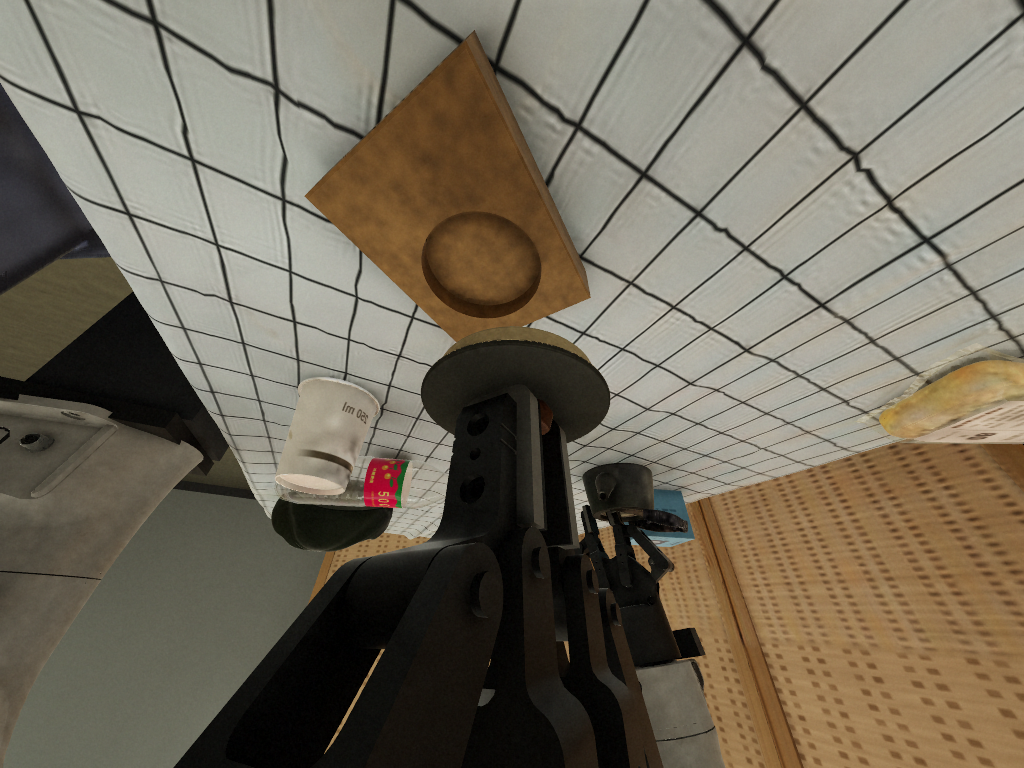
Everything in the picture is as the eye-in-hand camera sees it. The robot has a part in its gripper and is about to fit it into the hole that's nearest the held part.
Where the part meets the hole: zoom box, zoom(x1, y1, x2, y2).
zoom(310, 10, 770, 470)
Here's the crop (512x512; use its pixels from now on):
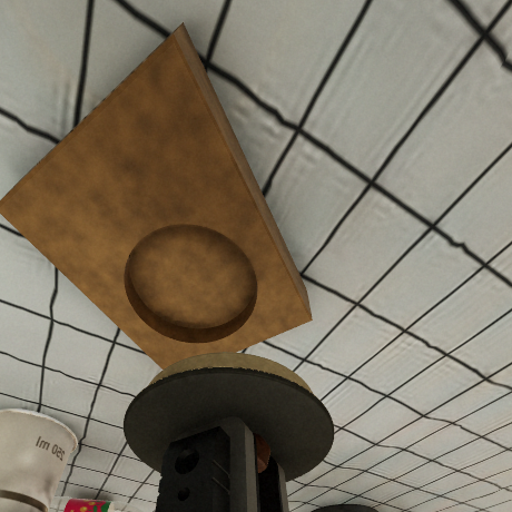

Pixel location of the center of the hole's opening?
(191, 292)

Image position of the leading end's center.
(229, 414)

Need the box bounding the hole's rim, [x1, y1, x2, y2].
[124, 224, 257, 343]

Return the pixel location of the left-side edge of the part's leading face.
(143, 405)

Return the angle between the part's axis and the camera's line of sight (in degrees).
52°

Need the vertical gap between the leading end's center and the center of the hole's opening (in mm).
77 mm

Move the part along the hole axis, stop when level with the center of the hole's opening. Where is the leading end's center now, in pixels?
(233, 274)

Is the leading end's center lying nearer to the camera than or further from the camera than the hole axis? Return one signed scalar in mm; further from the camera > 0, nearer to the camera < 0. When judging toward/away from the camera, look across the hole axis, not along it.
-12

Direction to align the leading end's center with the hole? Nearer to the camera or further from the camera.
Further

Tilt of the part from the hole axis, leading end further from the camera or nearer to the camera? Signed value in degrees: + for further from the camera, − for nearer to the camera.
1

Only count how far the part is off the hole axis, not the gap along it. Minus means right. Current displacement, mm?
-18 mm
